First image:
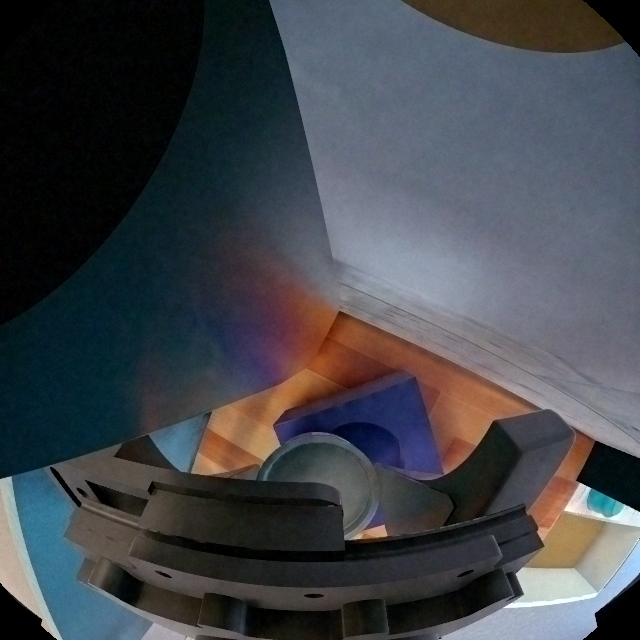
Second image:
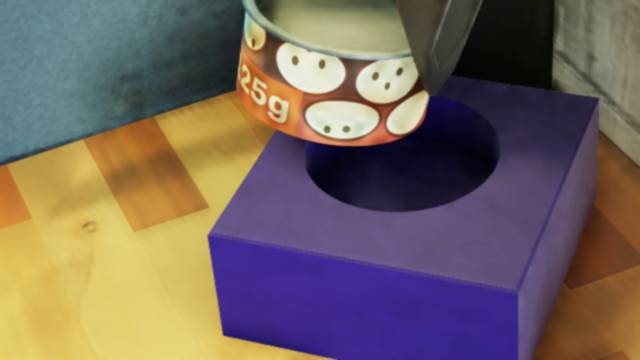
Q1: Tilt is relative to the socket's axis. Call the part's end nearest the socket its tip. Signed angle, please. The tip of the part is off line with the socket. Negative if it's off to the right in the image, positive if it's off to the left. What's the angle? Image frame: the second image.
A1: 12.5°
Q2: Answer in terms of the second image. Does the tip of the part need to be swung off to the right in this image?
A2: Yes.
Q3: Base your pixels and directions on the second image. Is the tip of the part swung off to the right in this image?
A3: No.
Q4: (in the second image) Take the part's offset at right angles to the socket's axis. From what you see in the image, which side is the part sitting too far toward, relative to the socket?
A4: The left
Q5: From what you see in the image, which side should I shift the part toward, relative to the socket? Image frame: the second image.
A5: The right
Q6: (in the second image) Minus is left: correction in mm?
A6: 21.3 mm
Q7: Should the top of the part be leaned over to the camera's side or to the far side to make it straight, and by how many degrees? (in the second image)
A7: To the camera's side, 5.5 degrees.
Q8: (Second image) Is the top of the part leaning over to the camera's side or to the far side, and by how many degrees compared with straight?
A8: To the far side, 5.5 degrees.
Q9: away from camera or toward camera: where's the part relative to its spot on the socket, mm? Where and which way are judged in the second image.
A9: away from camera, 14.5 mm
